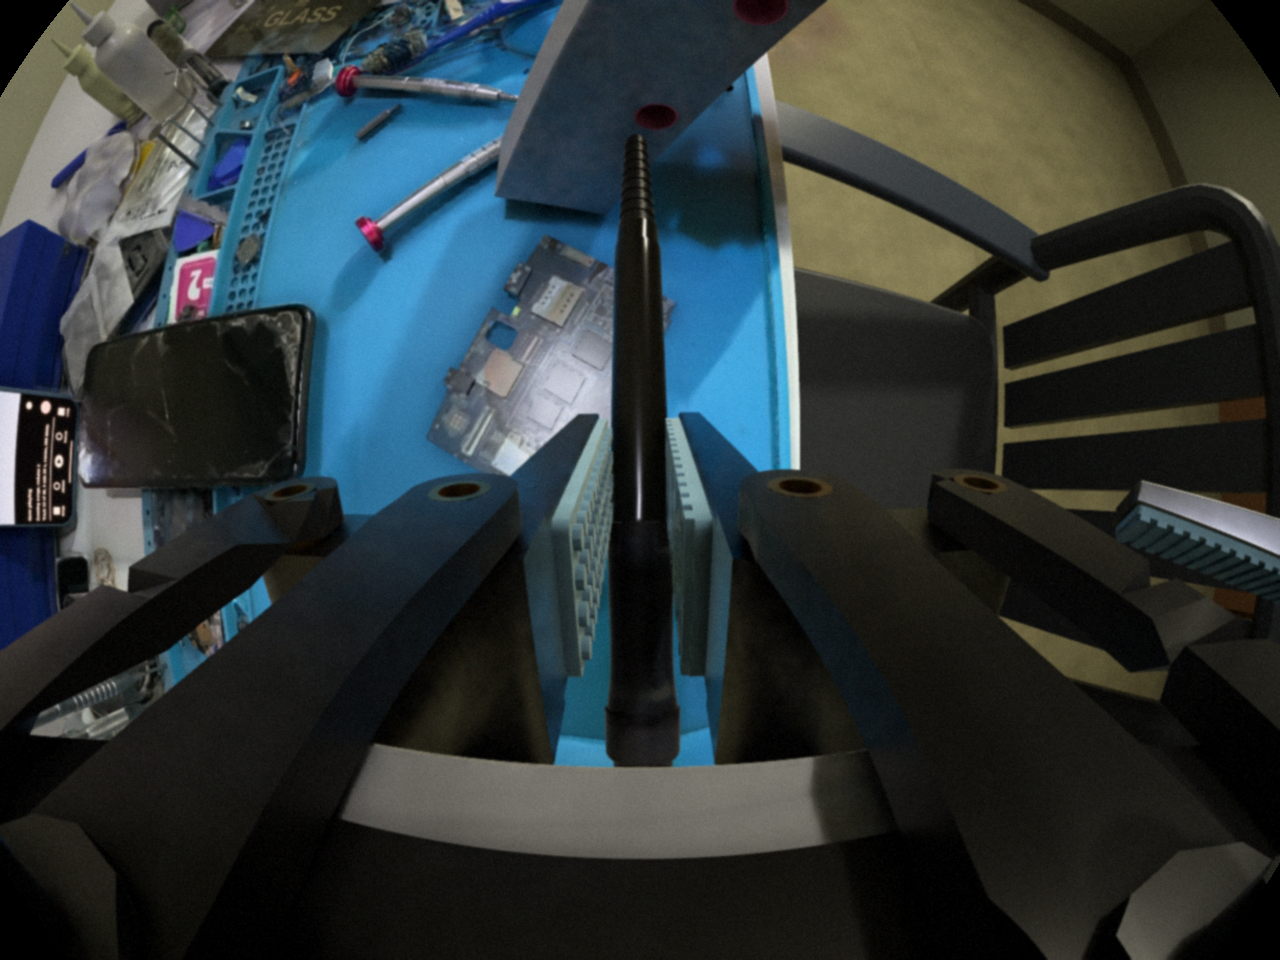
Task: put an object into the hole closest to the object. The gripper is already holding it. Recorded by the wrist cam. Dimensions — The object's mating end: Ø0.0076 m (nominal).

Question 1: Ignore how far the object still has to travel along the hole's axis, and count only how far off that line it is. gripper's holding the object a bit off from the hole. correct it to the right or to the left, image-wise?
to the right
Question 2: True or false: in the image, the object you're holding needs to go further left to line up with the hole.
False
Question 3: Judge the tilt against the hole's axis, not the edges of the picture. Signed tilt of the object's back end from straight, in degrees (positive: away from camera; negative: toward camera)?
-9°
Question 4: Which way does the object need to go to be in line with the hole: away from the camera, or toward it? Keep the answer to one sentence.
It needs to go toward the camera.
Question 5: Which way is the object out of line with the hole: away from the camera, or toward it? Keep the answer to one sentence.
It is out of line away from the camera.
